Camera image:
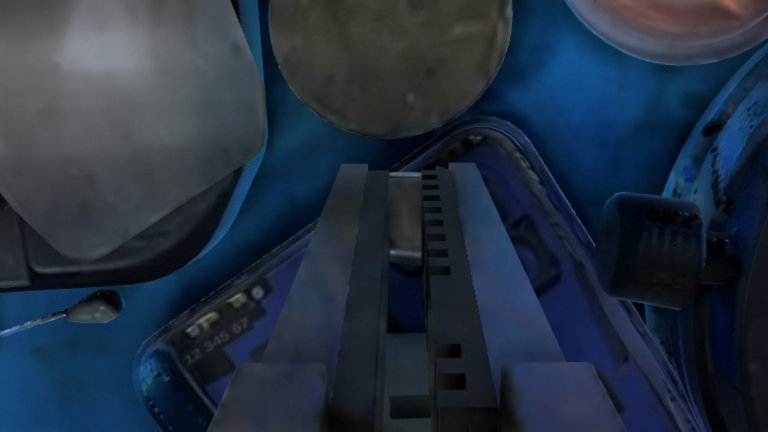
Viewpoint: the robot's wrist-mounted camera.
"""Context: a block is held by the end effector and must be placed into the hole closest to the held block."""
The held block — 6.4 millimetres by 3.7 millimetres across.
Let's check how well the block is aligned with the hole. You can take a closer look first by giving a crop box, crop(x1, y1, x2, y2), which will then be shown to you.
crop(240, 52, 620, 432)
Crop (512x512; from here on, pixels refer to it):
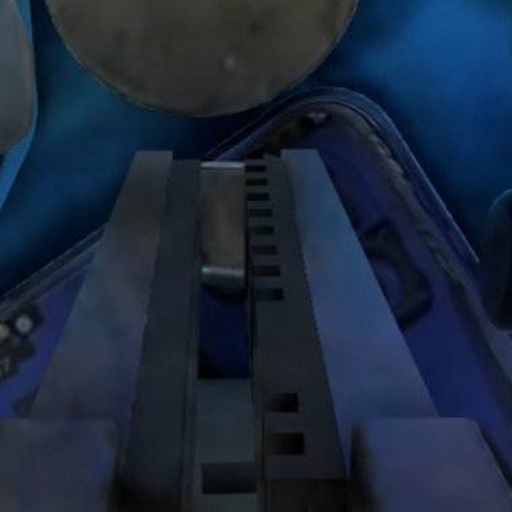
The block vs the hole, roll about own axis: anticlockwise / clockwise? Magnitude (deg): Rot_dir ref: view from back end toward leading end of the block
clockwise, 11 deg
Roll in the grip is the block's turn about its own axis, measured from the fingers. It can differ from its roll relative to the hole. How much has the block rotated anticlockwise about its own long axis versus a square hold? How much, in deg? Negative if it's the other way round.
-10
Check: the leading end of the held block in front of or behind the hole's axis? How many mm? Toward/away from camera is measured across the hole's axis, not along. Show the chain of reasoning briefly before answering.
Leading end at (227, 283), hole at (251, 477)
Gap along the axis ≈ 19.8 mm
Pushed straight in, it lands at (231, 462)
Its miss has a component of 14.6 px away from the viewer
Scale that way ≈ 3.91 px/mm
Offset = 14.6 / 3.91 = 3.7 mm
=> behind, 3.7 mm
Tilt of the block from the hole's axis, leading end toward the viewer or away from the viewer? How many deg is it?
away, 1 deg
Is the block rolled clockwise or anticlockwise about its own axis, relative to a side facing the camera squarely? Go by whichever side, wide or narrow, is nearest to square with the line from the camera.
clockwise
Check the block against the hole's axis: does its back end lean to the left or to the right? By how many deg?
right, 2 deg
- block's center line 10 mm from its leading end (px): (227, 188)
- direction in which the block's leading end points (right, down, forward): [0.00, 0.99, 0.17]
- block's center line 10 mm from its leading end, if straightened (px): (224, 188)
